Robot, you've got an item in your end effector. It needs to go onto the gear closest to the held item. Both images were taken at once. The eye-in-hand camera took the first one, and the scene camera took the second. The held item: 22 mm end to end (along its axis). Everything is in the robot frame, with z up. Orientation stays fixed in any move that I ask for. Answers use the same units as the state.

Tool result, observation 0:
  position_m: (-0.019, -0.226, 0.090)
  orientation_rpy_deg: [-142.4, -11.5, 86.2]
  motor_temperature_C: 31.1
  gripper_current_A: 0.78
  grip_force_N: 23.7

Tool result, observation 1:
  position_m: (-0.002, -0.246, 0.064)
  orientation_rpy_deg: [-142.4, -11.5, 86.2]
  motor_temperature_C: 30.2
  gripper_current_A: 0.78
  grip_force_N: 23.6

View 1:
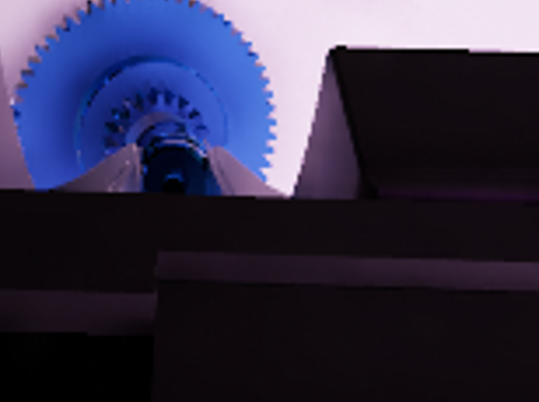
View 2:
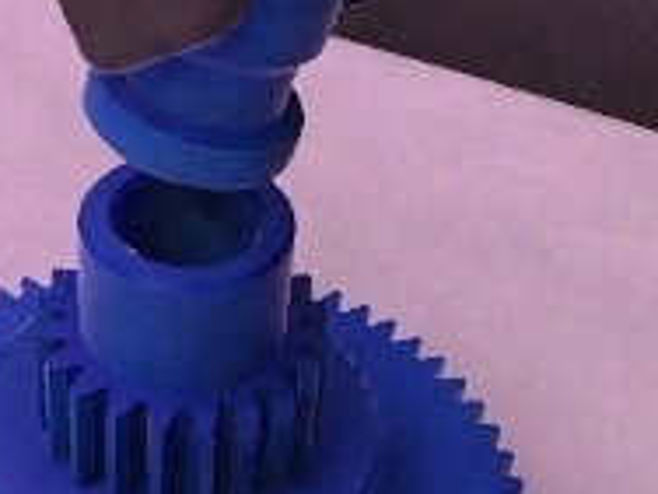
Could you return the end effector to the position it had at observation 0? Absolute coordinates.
(-0.019, -0.226, 0.090)
